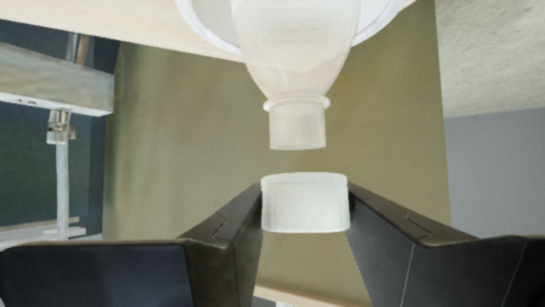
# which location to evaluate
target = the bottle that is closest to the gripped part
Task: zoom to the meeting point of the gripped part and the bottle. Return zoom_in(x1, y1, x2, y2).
zoom_in(230, 110, 400, 280)
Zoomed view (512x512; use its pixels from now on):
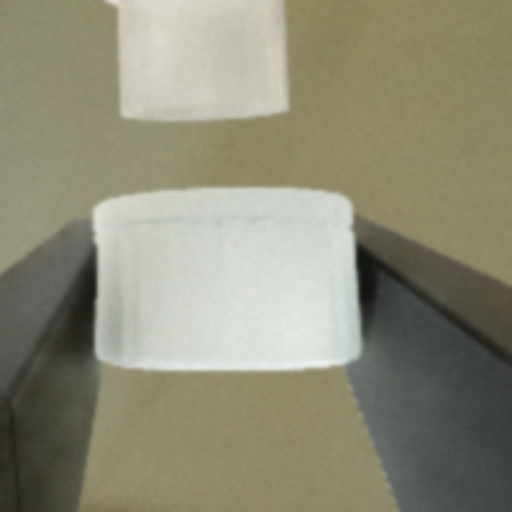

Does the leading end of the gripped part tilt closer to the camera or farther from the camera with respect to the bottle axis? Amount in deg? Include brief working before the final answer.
If it were straight, the gripped part would be seen about 91° from end-on
It's seen about 83° from end-on
Its rear end leans 91 - 83 = 8° closer to the camera, so its leading end points farther from the camera
Final answer: 8° farther

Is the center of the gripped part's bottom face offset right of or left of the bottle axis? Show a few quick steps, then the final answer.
Leading end at [220, 205], bottle at [204, 112]
Gap along the axis ≈ 13.4 mm
Pushed straight on, it lands at [216, 100]
Its miss has a component of 13.1 px right
Scale that way ≈ 7.22 px/mm
Offset = 13.1 / 7.22 = 1.8 mm
Final answer: right

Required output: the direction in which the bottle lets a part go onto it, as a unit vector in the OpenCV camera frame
[-0.02, -1.00, 0.08]

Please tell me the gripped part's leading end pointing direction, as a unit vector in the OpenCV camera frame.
[-0.01, -0.98, 0.21]

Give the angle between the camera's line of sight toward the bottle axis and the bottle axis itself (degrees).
84
